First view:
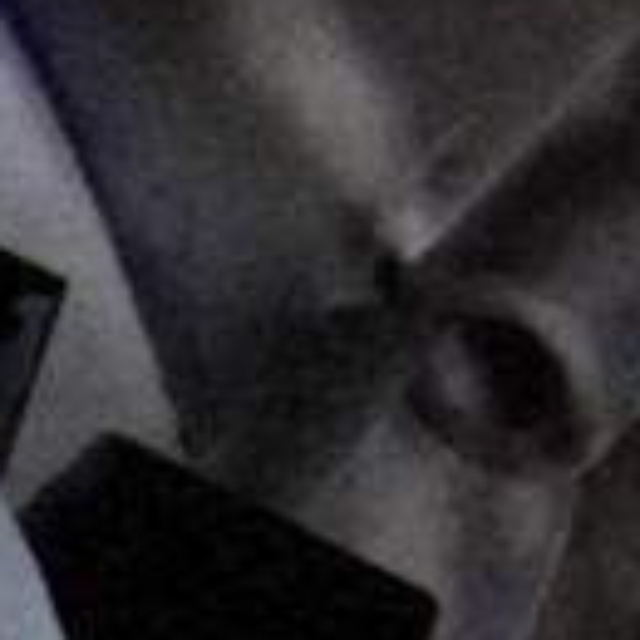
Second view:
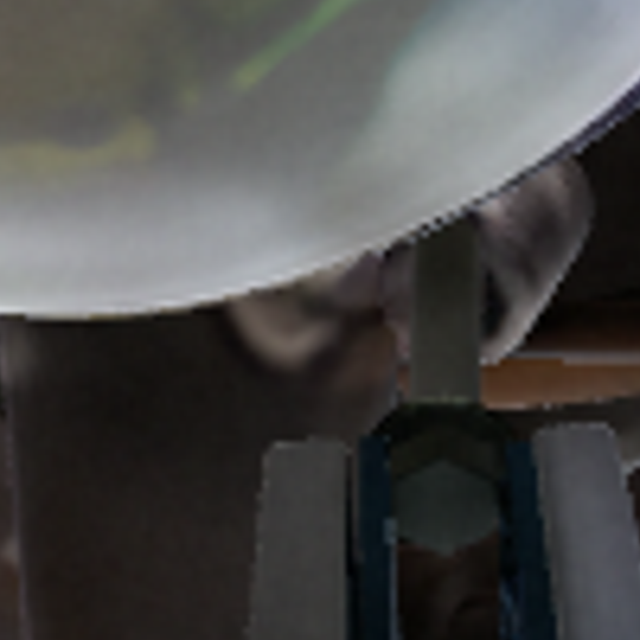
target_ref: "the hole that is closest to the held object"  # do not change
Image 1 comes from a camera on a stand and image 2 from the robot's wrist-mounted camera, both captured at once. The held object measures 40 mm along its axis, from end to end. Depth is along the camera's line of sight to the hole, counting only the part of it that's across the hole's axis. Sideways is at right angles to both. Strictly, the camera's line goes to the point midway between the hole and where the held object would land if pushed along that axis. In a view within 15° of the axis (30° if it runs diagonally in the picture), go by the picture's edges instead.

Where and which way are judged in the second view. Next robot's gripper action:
Tilt the held object's back end 14° left and 9° up in the image, pivoting on its leading end. Shift the held object 6.1 mm down in the image. Then guide it straight in.
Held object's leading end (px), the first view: (368, 346)
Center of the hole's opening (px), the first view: (488, 376)
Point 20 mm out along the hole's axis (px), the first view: (286, 581)
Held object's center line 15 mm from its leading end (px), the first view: (269, 470)
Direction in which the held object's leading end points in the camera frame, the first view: [0.34, -0.50, 0.80]
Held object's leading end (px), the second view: (446, 240)
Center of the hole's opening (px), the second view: (453, 292)
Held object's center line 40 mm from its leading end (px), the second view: (443, 508)
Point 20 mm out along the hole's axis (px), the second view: (393, 379)
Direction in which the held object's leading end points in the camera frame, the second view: [0.04, -0.41, 0.91]
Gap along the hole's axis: 3.1 mm
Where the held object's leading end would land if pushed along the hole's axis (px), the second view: (455, 229)
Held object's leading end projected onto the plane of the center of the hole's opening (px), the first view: (398, 315)
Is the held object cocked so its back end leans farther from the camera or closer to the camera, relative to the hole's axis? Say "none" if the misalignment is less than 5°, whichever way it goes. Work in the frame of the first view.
Closer
